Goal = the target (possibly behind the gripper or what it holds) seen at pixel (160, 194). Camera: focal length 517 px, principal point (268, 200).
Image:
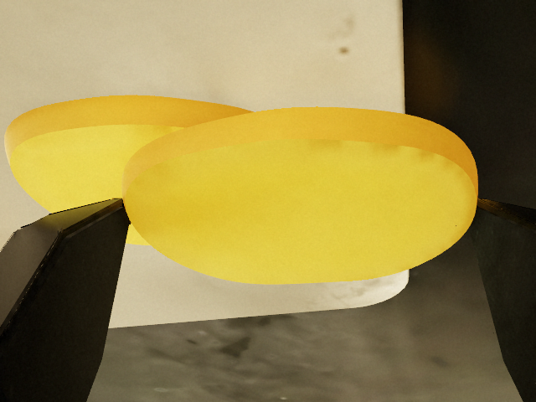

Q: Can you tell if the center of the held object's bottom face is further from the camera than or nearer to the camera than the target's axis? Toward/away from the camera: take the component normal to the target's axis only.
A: nearer
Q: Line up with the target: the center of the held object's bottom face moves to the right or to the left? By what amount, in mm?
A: left, 29.8 mm
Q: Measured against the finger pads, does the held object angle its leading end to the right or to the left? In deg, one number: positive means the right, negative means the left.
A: 0
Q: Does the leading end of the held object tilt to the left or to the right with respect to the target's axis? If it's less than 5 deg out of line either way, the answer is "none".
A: none
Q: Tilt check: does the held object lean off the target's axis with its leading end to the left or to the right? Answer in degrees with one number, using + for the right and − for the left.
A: -1
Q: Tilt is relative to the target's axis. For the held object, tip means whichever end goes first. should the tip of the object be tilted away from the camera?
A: no
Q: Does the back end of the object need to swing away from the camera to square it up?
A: Yes
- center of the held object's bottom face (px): (298, 201)
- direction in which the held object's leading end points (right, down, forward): [0.00, -0.78, 0.62]
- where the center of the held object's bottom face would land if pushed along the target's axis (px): (298, 182)
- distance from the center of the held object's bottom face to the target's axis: 30.9 mm
